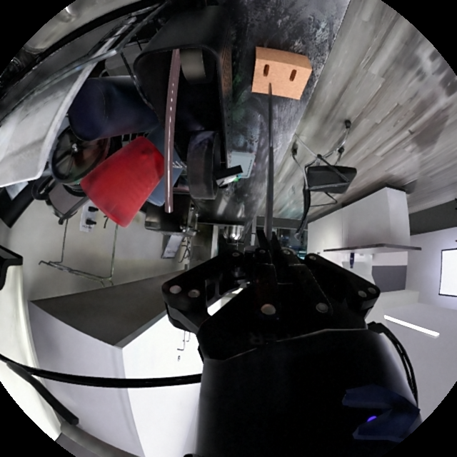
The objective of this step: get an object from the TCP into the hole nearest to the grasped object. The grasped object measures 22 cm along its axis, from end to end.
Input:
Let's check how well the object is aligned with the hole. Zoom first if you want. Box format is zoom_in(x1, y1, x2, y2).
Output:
zoom_in(220, 30, 320, 130)
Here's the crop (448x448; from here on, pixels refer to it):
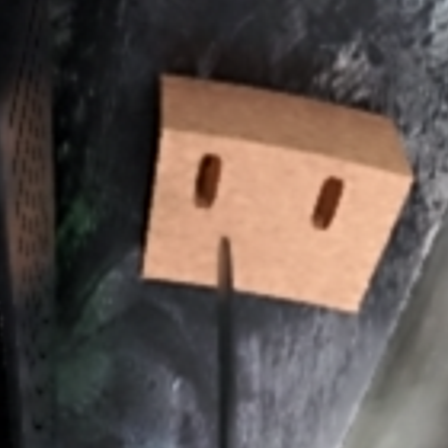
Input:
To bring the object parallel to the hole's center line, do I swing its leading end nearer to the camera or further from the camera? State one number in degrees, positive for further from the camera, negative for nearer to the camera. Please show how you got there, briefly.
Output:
Leading end at [222, 242]
50 mm back along its center line: [227, 361]
If it were straight, that would be at [228, 361]
The difference has a component of 0.6 px further from the camera
At about 2.7 px/mm, that's 0.6 / 2.7 = 0.2 mm
Its back end leans asin(0.2 / 50) = 0° that way
Answer: 0
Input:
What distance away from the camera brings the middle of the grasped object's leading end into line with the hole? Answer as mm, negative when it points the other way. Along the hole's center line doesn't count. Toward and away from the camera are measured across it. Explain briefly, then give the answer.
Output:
Leading end at [222, 242], hole at [207, 182]
Gap along the axis ≈ 29.1 mm
Pushed straight in, it lands at [218, 189]
Its miss has a component of 6.8 px further from the camera
Scale that way ≈ 2.52 px/mm
Offset = 6.8 / 2.52 = 2.7 mm
Answer: -2.7
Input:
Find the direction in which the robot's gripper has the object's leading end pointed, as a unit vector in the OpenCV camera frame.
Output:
[0.09, -0.99, 0.13]
